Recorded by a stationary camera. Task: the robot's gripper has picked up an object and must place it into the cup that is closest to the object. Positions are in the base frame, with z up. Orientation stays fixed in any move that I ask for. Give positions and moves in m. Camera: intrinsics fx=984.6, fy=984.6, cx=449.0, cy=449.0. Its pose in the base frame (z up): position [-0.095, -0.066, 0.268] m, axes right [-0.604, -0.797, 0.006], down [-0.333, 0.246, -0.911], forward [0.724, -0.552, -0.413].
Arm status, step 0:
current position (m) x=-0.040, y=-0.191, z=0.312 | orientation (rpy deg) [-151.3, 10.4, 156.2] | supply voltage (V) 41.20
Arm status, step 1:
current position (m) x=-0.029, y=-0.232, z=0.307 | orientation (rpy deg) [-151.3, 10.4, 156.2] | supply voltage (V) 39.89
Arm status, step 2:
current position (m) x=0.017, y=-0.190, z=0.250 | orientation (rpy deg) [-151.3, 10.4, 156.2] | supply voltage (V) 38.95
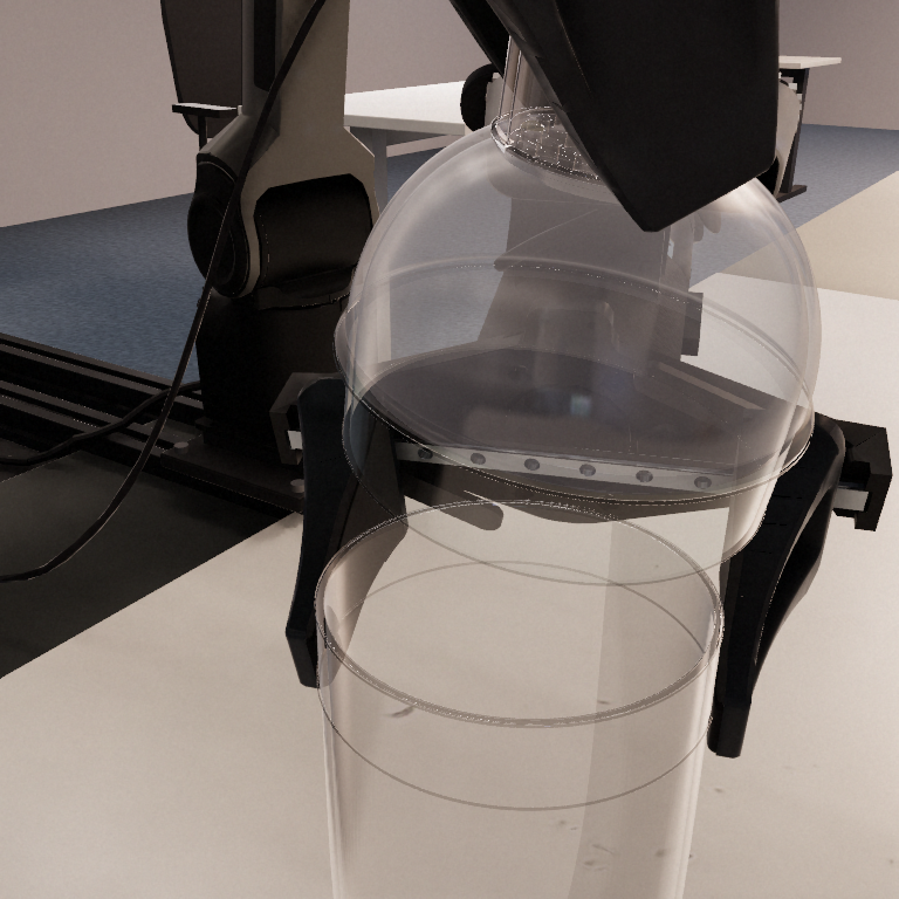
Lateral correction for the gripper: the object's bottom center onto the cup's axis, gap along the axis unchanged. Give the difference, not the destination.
x=0.008, y=0.001, z=0.000
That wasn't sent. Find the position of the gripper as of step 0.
x=-0.040, y=-0.191, z=0.312
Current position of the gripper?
x=0.017, y=-0.190, z=0.250
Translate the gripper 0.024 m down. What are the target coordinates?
x=0.017, y=-0.190, z=0.226
